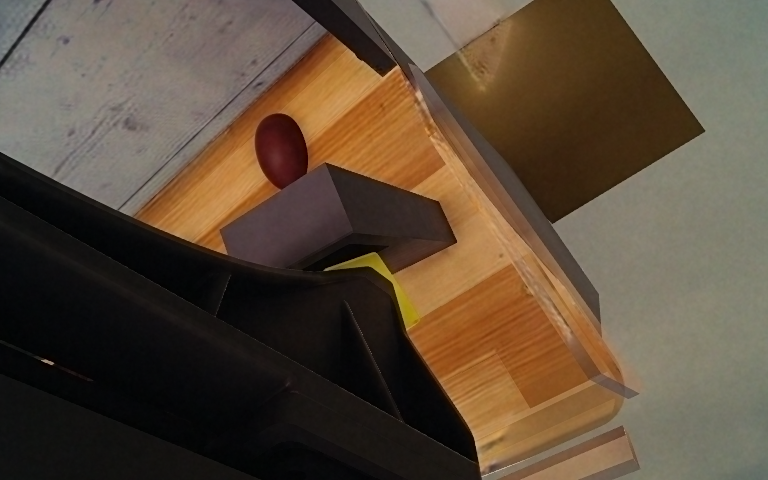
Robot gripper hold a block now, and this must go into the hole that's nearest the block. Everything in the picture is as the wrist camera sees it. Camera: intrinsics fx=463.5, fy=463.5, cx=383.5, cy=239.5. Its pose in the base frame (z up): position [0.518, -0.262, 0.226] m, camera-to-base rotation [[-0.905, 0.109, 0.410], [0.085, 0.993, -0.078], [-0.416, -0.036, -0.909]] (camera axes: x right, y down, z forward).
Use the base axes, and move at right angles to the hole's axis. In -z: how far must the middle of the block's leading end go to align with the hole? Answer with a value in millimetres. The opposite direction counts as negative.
2

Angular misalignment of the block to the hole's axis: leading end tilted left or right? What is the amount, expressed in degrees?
left, 10 deg

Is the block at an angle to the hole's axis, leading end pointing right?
no

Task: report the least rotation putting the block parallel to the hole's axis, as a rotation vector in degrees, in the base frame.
[2, 1, -10]

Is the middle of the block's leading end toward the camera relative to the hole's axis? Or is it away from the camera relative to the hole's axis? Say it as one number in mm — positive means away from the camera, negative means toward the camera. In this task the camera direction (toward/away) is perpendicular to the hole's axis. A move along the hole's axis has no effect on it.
0

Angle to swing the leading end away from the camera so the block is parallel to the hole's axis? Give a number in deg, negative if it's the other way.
-3

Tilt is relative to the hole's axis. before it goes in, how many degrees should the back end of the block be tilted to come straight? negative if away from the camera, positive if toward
-3°

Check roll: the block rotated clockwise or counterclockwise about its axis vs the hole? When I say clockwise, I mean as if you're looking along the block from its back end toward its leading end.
counterclockwise

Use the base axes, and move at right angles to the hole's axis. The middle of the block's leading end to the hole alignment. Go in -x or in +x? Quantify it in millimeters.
-x, 4 mm
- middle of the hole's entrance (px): [336, 263]
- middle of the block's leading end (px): [327, 279]
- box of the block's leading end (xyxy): [275, 250, 376, 310]
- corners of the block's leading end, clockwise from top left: [275, 310], [323, 264], [376, 250], [330, 291]
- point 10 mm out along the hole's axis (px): [346, 289]
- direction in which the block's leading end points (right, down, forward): [-0.54, -0.81, 0.23]
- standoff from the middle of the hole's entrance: 4 mm
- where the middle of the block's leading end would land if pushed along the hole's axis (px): [323, 268]
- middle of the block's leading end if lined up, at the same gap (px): [340, 274]
